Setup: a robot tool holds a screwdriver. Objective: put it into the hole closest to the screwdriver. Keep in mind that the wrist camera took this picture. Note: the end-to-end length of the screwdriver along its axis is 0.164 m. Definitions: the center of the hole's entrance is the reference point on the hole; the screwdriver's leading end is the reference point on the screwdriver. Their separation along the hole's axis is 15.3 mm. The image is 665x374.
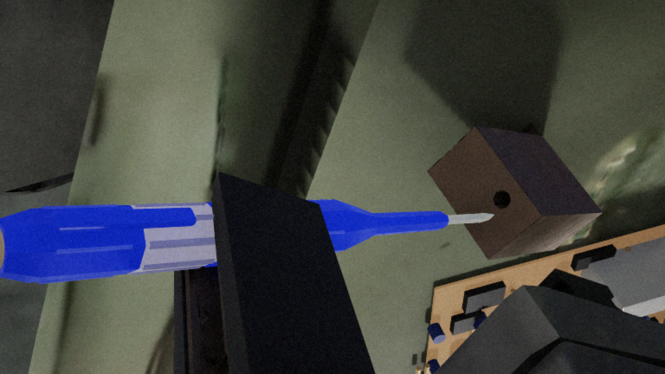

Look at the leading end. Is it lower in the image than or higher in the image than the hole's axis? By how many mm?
6.0 mm lower
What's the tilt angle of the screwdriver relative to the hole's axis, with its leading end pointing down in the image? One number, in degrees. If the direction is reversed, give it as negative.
-0.4
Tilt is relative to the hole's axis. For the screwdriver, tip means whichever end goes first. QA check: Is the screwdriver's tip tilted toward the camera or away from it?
The tip is tilted 6.6° toward the camera.
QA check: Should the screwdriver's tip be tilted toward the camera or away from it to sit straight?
The tip should be tilted 6.6° away from the camera.
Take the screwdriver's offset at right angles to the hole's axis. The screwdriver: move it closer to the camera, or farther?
Farther
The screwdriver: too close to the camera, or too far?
Too close
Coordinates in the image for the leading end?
(492, 217)
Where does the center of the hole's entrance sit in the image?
(501, 199)
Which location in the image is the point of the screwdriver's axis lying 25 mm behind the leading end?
(447, 219)
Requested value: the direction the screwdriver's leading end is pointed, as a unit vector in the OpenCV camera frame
[0.71, -0.01, 0.70]
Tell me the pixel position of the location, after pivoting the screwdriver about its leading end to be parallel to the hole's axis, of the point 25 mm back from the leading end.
(455, 219)
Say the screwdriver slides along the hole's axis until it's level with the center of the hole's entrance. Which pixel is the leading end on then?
(511, 216)
